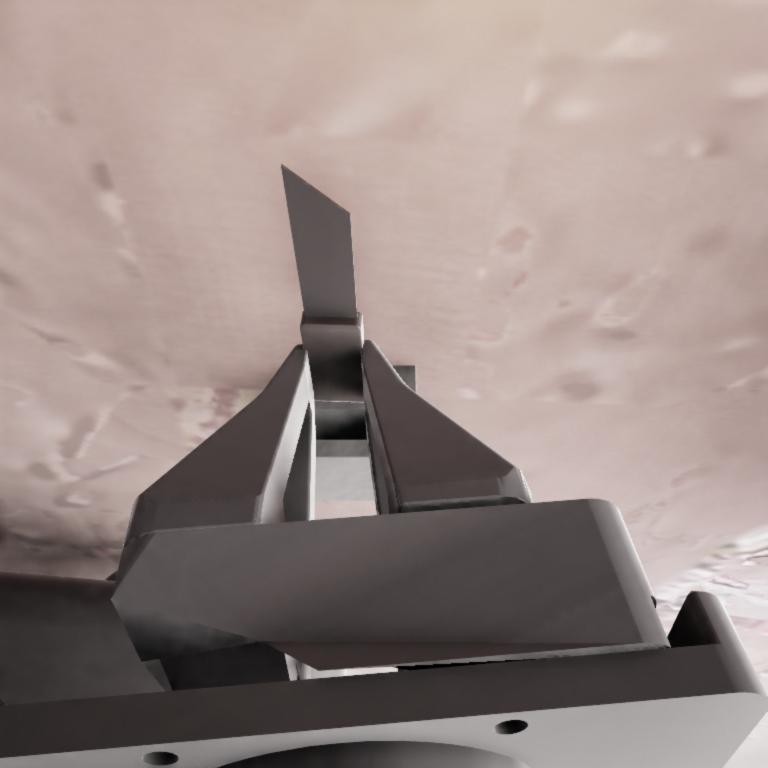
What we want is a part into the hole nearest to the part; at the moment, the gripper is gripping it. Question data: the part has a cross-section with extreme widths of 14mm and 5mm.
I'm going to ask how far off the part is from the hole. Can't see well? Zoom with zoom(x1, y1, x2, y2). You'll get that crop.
zoom(210, 230, 530, 550)
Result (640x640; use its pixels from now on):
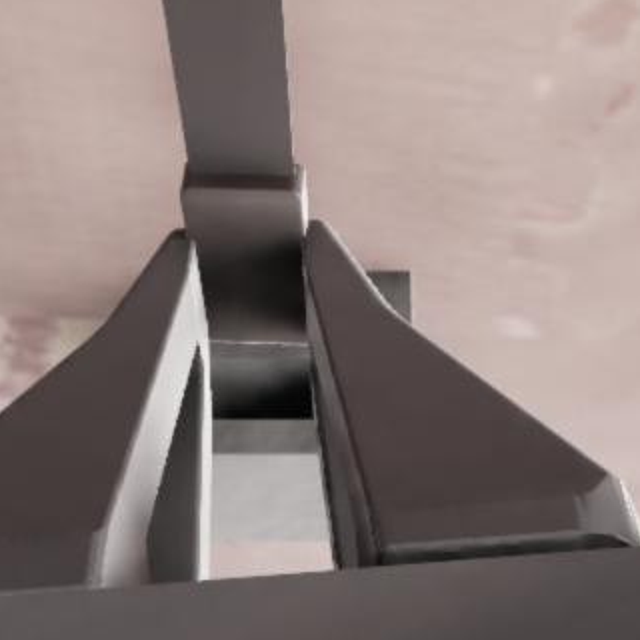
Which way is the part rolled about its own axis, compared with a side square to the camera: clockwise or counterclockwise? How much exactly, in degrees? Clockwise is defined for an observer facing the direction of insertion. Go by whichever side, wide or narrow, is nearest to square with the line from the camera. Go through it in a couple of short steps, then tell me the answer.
Across its leading end, its midline runs from (206, 328) to (312, 332)
Square to the camera, that would run from (206, 336) to (312, 324)
So it's rolled about 11° clockwise
Final answer: 11° clockwise
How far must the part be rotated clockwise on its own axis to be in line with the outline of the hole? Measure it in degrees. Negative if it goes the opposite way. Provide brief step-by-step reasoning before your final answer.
Across its leading end, its midline runs from (206, 328) to (312, 332)
Matched to the hole, that would run from (206, 330) to (313, 330)
So it's rolled about 2° clockwise
Final answer: -2
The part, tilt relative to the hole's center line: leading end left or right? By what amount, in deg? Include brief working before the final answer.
Leading end at (259, 330)
50 mm back along its center line: (226, 41)
If it were straight, that would be at (226, 42)
The difference has a component of 0.2 px right
At about 9.82 px/mm, that's 0.2 / 9.82 = 0.0 mm
Its back end leans asin(0.0 / 50) = 0° that way
Final answer: 0°
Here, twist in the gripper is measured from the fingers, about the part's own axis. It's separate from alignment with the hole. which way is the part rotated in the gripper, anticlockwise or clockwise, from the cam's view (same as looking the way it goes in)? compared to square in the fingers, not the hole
clockwise
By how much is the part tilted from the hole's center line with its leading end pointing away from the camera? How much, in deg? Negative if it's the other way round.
0
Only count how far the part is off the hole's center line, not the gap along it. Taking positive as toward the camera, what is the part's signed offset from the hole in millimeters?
+3.2 mm
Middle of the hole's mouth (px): (267, 388)
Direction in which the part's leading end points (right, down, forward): [0.02, 0.60, 0.80]
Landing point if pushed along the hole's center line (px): (268, 407)
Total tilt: 0°
